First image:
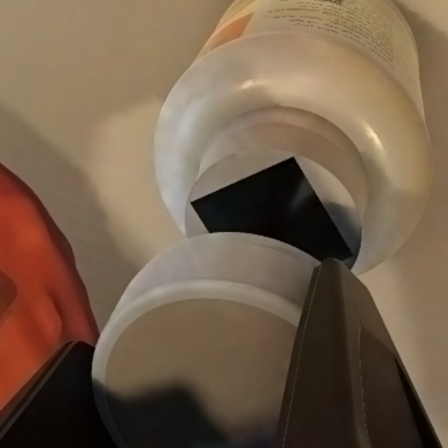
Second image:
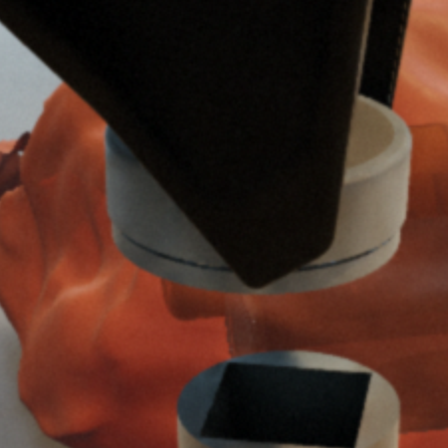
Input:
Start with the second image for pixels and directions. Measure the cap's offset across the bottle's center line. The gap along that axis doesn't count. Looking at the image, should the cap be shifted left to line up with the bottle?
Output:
No

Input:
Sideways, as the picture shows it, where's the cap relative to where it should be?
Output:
Too far left

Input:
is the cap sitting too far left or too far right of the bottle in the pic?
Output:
too far left

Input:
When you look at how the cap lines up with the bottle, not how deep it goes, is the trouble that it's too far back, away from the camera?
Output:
Yes

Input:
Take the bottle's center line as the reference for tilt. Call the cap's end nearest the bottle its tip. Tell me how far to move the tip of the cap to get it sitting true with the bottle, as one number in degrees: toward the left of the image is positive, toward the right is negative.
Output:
-2°
